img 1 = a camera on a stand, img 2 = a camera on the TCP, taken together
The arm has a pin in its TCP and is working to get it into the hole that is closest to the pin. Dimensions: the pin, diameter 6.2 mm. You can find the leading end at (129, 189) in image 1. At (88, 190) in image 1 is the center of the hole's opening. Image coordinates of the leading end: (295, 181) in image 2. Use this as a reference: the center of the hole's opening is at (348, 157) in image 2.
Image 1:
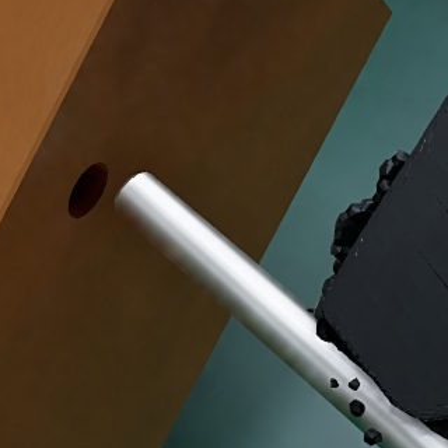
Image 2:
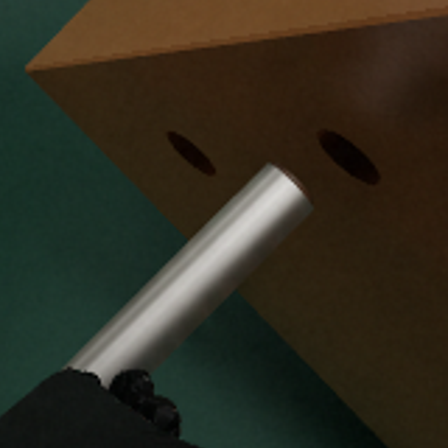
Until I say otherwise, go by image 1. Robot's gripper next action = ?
Swing the pin's tail end 11° toward the top of the picture, pivoting on its leading end. Shift the pin 2.6 mm toward the bottom of the picture and 4.0 mm further from the camera. Then guide it straight in.

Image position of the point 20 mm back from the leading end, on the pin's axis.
(255, 298)

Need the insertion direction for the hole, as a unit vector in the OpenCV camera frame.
[-0.73, -0.41, 0.55]

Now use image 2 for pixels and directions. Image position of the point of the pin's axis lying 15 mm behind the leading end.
(183, 294)

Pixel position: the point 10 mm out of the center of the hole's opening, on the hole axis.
(286, 232)

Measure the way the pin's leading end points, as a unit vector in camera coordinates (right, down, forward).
[0.71, -0.68, 0.19]

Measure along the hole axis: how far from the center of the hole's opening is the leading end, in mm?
6.8 mm

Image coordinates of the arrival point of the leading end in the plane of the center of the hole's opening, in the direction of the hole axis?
(338, 130)

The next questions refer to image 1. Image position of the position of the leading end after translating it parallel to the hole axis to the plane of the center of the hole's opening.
(85, 165)

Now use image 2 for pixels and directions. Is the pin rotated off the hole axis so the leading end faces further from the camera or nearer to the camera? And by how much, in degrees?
nearer, 10°

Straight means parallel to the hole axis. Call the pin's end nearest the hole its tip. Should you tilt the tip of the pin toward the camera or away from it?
away
